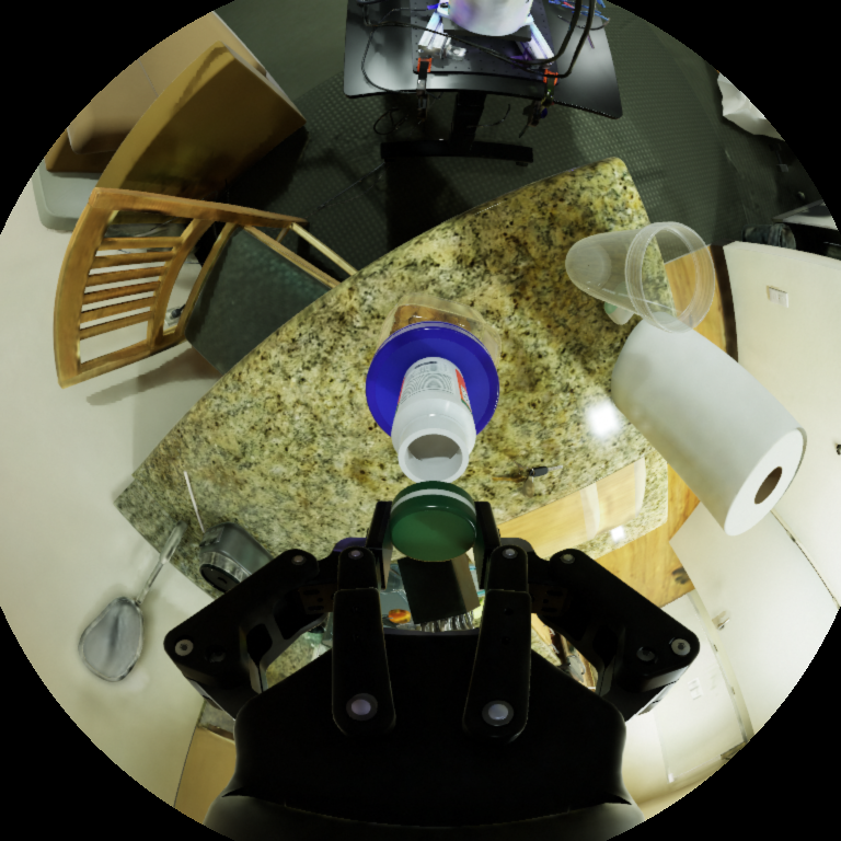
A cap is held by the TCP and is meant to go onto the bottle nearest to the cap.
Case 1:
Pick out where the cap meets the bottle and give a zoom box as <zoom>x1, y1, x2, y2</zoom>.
<zoom>320, 370, 520, 570</zoom>
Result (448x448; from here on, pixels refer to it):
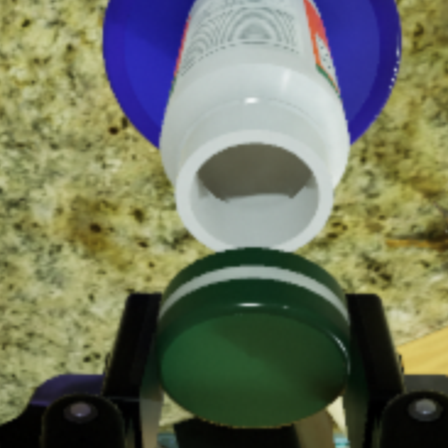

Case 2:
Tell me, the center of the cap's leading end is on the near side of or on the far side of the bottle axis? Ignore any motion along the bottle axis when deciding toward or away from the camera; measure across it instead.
Far side
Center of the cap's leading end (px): (254, 317)
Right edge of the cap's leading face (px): (348, 317)
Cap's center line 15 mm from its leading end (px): (252, 375)
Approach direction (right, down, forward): [0.04, -0.48, 0.88]
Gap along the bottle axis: 35 mm
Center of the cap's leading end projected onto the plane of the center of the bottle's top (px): (254, 216)
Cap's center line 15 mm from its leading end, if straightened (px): (253, 373)
